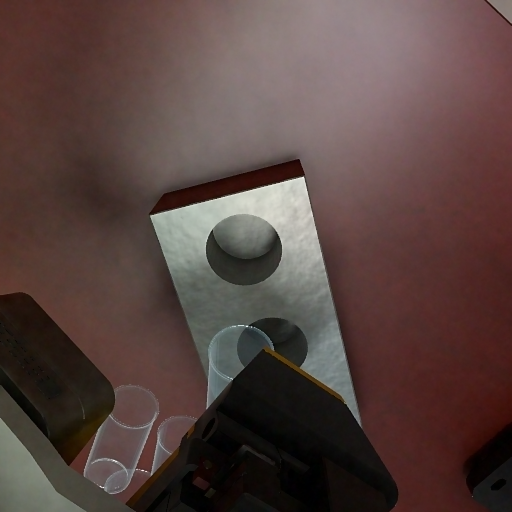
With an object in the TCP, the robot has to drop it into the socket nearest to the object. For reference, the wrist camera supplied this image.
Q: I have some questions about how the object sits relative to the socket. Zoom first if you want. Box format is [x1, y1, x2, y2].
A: [120, 200, 370, 450]
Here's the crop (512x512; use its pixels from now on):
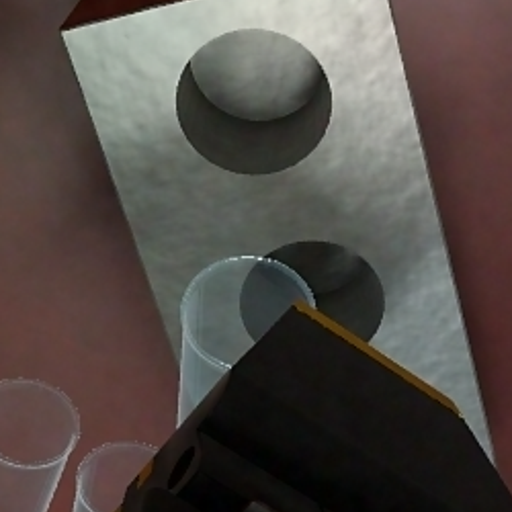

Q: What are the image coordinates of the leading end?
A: (248, 313)

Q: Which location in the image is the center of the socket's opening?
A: (312, 304)

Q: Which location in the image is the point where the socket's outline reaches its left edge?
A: (239, 303)

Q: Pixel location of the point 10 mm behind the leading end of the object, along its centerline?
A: (246, 338)

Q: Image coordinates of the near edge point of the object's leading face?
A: (248, 254)

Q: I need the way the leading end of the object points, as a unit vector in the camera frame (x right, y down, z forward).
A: [0.01, -0.37, 0.93]

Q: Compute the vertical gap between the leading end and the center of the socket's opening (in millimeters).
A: 2.9 mm

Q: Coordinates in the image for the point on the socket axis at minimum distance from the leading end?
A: (312, 311)

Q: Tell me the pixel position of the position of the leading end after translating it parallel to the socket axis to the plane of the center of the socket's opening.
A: (248, 307)

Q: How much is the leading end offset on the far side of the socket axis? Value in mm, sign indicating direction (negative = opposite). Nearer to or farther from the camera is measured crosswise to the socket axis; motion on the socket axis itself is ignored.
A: 1.0

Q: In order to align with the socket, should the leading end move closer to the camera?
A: yes
